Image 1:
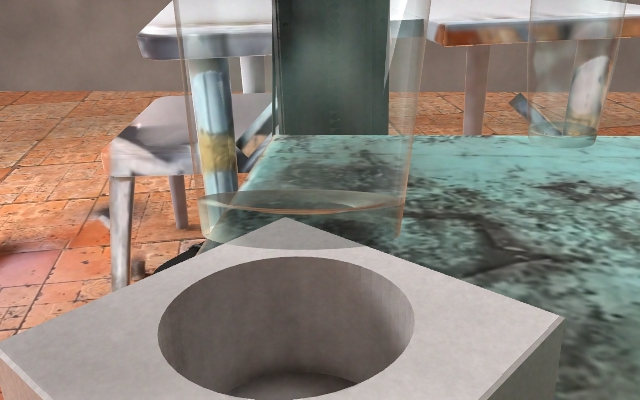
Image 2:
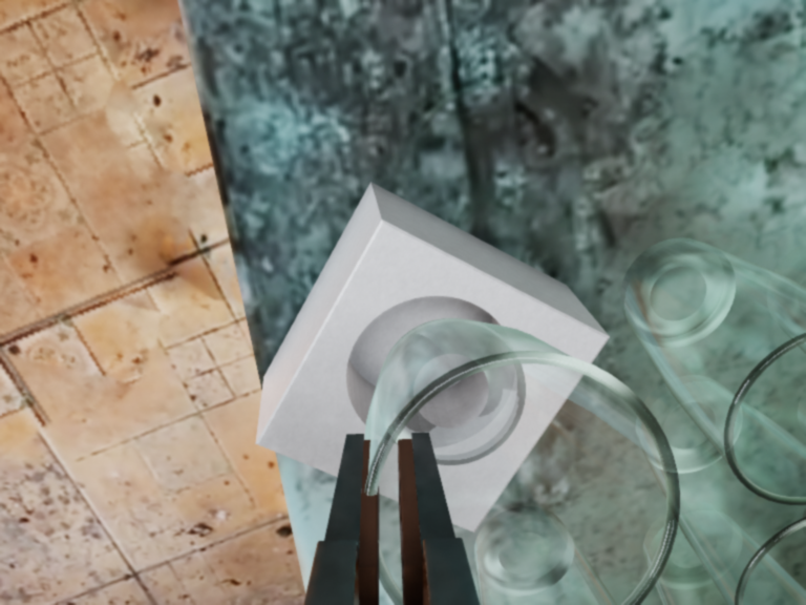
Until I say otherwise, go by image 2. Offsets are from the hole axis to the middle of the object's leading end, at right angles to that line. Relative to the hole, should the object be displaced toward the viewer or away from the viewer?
Away from the viewer
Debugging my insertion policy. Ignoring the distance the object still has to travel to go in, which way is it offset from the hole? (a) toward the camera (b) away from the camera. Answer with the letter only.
a
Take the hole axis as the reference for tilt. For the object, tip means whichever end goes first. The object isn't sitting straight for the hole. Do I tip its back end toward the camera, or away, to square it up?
Away
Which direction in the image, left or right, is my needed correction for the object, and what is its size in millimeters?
Left, 4.2 mm
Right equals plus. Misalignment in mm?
4.2 mm
